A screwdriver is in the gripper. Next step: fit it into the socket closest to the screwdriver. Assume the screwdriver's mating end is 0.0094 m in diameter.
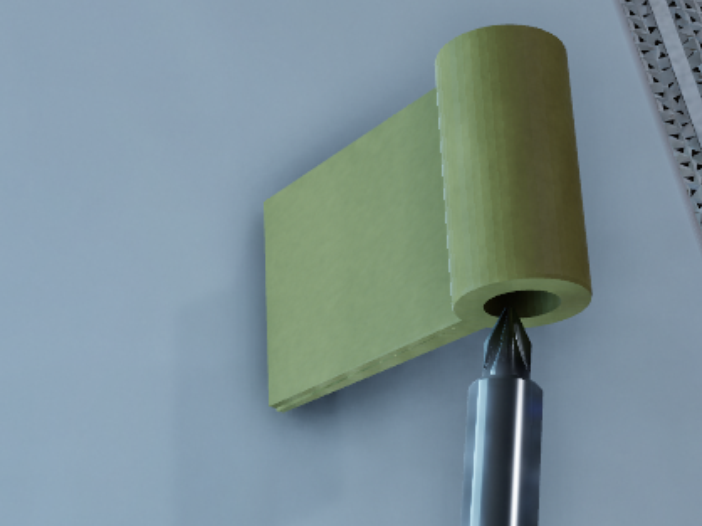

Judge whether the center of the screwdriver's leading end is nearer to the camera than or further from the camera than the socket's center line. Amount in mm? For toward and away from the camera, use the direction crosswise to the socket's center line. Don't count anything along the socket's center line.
Further, 0.3 mm

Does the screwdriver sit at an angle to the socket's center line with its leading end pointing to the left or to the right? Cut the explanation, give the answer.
Right

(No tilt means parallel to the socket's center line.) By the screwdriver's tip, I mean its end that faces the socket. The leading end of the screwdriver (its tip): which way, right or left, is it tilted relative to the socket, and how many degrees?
Right, 6.9°

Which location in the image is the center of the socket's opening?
(522, 304)

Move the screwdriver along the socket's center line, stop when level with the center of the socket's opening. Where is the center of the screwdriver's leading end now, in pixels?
(509, 306)

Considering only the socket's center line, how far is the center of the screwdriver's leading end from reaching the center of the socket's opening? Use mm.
0.2 mm

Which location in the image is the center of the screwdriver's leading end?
(509, 307)

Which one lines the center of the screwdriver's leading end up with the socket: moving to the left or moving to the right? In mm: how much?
Right, 1.6 mm

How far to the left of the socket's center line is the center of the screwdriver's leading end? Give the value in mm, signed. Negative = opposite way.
1.6

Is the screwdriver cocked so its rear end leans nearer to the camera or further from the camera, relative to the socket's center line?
Nearer

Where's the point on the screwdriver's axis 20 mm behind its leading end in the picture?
(502, 455)

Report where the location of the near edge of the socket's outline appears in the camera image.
(521, 290)

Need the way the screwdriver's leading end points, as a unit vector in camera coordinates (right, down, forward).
[0.05, -0.92, 0.38]

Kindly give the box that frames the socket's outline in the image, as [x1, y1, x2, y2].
[483, 290, 561, 318]
